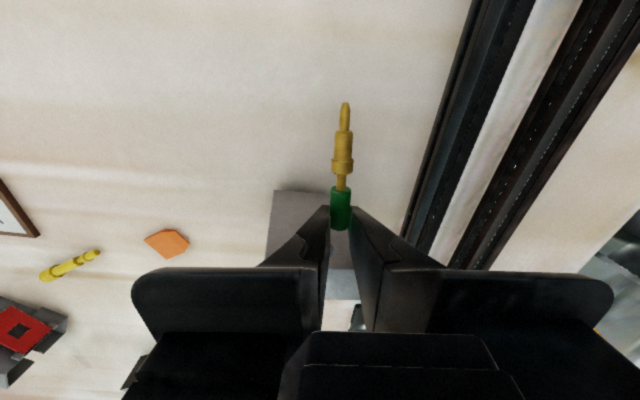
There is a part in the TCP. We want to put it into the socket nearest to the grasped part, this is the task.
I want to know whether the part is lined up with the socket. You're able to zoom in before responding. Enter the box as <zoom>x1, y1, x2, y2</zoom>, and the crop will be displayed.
<zoom>240, 130, 430, 320</zoom>
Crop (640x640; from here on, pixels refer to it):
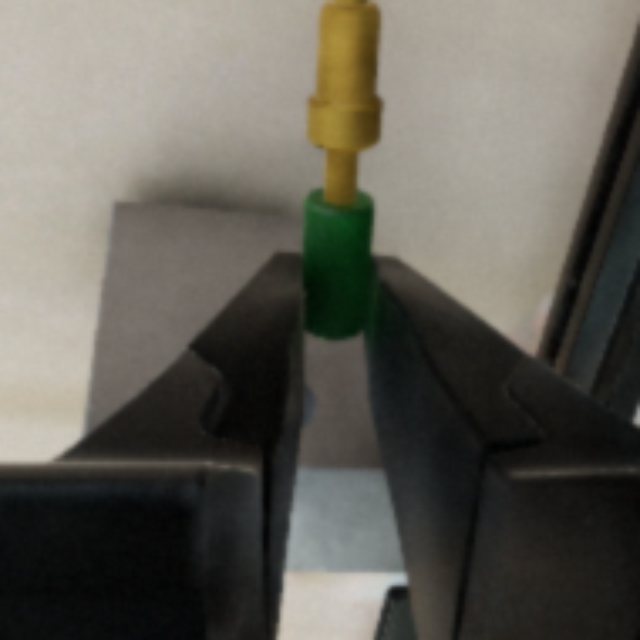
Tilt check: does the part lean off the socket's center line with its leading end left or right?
Right
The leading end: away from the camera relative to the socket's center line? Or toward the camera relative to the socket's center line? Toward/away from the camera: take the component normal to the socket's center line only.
Toward
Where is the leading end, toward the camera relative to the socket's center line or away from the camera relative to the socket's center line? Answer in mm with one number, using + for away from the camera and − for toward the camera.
-5
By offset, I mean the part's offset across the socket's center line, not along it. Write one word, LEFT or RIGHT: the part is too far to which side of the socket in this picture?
RIGHT
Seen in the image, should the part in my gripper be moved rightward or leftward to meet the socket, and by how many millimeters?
Leftward, 5 mm
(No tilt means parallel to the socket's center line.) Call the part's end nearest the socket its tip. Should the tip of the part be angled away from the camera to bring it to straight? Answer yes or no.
yes
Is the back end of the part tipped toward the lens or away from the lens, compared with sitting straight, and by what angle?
Away from the lens, 5°
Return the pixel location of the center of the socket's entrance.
(276, 399)
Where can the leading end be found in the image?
(332, 324)
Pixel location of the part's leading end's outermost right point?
(365, 328)
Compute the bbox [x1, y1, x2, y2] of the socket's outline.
[235, 370, 317, 431]
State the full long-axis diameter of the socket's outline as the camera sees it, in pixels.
83
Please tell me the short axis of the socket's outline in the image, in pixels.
58
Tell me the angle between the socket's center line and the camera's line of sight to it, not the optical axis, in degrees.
46
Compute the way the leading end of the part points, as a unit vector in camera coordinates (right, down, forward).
[-0.01, 0.90, 0.44]
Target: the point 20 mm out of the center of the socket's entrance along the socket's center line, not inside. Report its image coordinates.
(299, 306)
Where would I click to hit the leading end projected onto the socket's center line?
(302, 294)
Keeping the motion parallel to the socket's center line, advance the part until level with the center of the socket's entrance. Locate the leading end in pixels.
(302, 431)
